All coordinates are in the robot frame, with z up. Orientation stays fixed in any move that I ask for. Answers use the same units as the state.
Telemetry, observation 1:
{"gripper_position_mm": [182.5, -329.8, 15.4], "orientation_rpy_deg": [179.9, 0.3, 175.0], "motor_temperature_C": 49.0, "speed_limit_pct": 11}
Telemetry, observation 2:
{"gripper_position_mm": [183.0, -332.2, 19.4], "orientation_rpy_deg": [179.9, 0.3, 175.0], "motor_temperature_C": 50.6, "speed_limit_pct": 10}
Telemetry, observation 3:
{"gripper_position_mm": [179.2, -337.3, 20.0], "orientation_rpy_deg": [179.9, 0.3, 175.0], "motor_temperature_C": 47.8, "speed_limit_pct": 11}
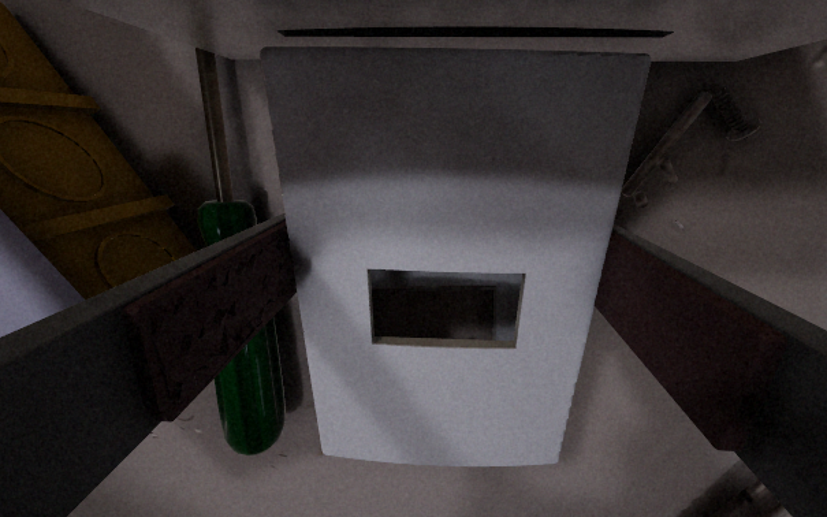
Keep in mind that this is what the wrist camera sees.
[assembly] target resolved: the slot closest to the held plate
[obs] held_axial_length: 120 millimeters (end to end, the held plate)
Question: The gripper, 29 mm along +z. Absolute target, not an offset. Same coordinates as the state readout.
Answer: [179.2, -337.3, 49.0]

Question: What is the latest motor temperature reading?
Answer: 47.8 C
